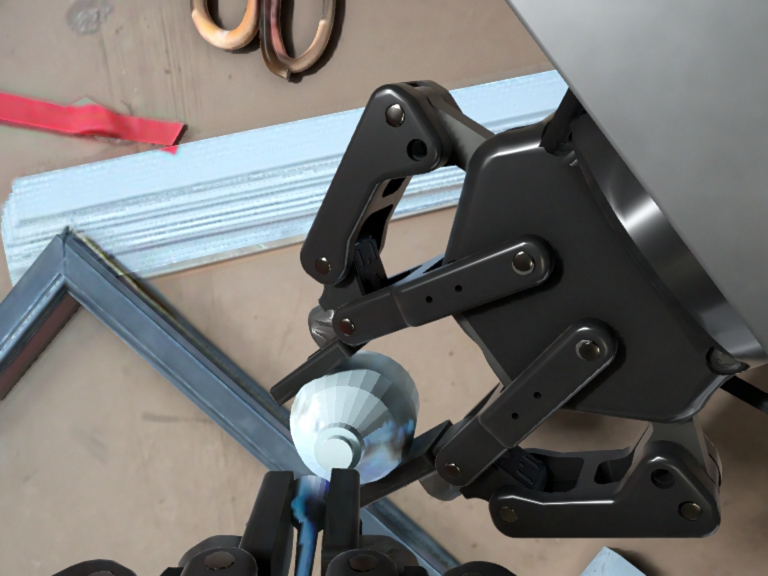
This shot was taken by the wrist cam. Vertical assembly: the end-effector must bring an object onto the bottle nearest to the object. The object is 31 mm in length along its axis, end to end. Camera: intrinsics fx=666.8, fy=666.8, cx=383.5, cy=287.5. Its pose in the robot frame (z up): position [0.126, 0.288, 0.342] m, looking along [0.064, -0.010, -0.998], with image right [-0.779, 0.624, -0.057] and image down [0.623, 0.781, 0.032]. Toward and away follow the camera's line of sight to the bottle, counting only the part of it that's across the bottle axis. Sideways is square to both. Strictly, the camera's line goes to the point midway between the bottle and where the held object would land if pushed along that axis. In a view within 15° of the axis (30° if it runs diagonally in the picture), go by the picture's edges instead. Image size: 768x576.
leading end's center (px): (312, 496)
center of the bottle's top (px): (335, 455)
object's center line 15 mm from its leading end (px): (305, 545)
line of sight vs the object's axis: 44°
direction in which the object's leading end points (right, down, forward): [0.00, -0.44, 0.90]
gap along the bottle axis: 15 mm
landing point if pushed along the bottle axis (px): (321, 476)
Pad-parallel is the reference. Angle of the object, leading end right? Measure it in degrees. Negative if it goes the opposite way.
1
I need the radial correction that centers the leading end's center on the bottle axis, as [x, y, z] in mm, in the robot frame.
[-6.4, -2.1, 0.0]
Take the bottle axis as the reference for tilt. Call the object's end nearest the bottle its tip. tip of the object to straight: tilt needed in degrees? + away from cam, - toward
+21°
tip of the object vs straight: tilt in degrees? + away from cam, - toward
-21°
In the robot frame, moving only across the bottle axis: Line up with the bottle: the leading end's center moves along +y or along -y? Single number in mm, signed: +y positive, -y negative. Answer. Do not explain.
-2
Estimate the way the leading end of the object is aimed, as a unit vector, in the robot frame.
[-0.22, -0.35, -0.91]
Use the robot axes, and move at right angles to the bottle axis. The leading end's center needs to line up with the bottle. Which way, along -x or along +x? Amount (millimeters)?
6 mm -x
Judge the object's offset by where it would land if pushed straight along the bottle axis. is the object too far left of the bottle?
yes
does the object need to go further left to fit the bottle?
no
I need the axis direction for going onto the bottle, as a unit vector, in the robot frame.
[0.00, 0.00, -1.00]
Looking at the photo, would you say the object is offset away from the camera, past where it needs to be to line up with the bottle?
Yes
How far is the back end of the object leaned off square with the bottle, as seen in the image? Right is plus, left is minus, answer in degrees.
13°
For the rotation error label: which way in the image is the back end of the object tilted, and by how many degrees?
Right, 13°
